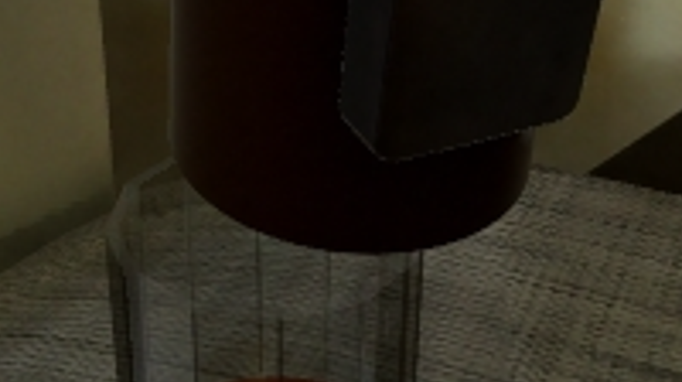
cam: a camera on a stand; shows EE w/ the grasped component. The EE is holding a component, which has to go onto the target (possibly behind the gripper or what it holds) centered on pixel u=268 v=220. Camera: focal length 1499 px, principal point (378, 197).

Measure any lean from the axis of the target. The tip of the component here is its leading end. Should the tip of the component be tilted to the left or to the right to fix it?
The tip should be tilted to the right.
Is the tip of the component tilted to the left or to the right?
The tip is tilted to the left.
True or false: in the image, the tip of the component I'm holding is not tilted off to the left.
False
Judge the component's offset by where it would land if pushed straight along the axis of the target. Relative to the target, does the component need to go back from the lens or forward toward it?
Forward toward the lens, 9.2 mm.
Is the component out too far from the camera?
Yes
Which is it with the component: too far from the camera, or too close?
Too far from the camera, 9.2 mm.
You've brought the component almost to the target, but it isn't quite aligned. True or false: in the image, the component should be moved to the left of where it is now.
True
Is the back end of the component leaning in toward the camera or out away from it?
toward
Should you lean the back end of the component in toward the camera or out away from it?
away
